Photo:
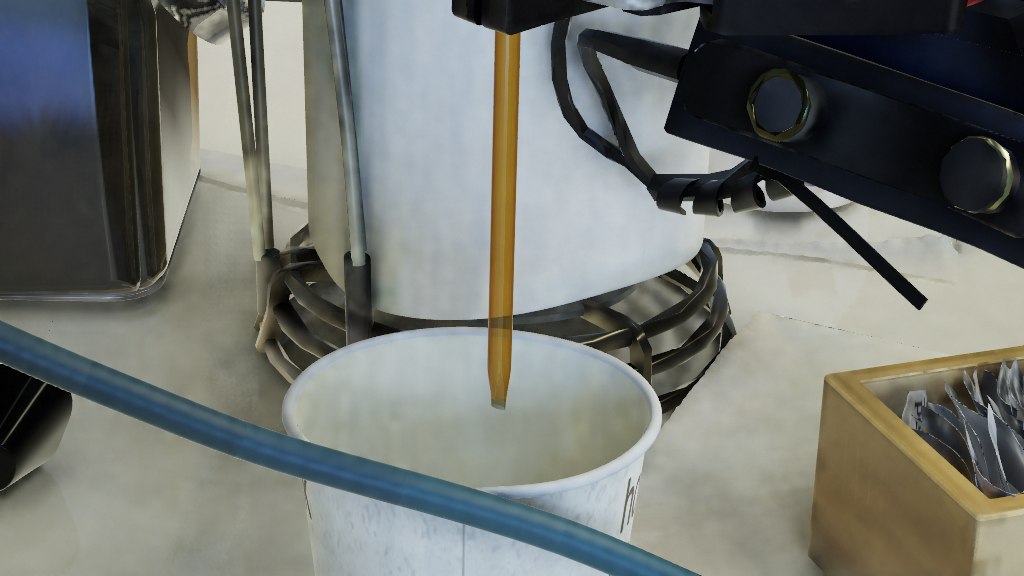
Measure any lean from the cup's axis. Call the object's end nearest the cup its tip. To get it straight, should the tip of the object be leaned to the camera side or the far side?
Lean it 2° to the camera side.
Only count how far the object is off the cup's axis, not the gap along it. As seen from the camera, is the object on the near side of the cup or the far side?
near
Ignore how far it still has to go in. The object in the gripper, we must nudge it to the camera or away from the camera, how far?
Away from the camera, 11.6 mm.
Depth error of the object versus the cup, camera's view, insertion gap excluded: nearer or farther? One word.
nearer
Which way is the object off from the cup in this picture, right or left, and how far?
Right, 6.1 mm
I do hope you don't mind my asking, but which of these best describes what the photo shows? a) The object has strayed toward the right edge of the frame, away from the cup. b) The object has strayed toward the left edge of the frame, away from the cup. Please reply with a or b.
a
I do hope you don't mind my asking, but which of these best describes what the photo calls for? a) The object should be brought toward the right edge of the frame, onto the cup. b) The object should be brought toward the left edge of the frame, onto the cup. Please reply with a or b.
b
